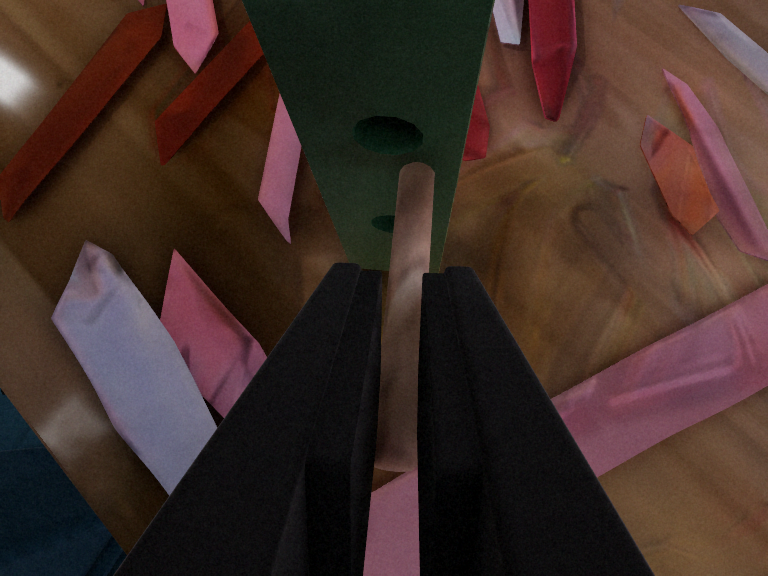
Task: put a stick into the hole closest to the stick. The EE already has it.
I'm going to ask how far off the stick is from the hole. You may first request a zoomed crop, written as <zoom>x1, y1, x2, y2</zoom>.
<zoom>300, 100, 550, 350</zoom>
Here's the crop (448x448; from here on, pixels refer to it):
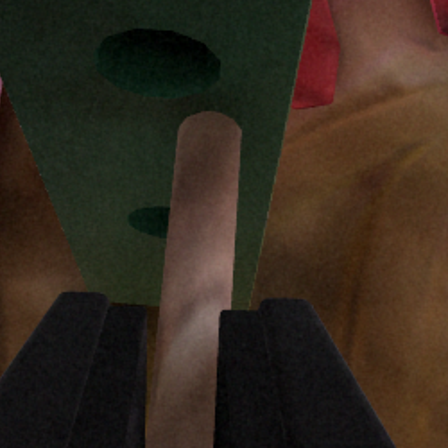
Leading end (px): (210, 129)
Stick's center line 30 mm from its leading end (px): (189, 376)
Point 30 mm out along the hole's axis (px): (123, 356)
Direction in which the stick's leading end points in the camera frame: [0.09, -0.87, 0.49]
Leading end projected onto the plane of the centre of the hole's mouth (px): (212, 109)
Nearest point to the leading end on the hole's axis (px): (154, 87)

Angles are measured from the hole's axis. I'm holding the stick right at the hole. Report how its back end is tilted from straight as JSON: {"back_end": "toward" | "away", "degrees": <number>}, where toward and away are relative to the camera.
{"back_end": "toward", "degrees": 15}

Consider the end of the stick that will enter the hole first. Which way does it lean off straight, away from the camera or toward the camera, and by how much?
Away from the camera, 15°

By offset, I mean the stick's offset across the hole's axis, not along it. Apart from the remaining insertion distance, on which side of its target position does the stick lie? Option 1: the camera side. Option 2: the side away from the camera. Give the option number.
2

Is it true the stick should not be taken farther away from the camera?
Yes
